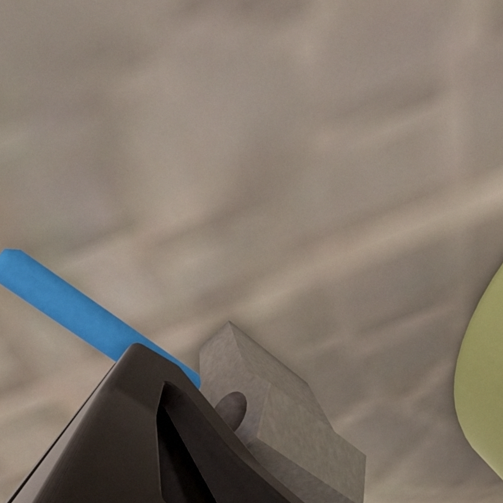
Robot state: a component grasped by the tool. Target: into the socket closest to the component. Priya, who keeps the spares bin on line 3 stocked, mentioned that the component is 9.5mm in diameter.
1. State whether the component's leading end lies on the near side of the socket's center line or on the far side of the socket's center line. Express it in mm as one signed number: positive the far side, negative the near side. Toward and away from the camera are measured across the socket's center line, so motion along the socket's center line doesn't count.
8.4

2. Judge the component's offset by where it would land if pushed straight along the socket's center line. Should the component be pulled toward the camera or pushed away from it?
pulled
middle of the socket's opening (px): (227, 414)
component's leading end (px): (190, 390)
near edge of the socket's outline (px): (240, 424)
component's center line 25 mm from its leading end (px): (115, 338)
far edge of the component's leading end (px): (183, 385)
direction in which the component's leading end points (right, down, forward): [0.73, 0.56, 0.39]
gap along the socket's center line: 8.4 mm
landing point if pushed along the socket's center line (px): (212, 405)
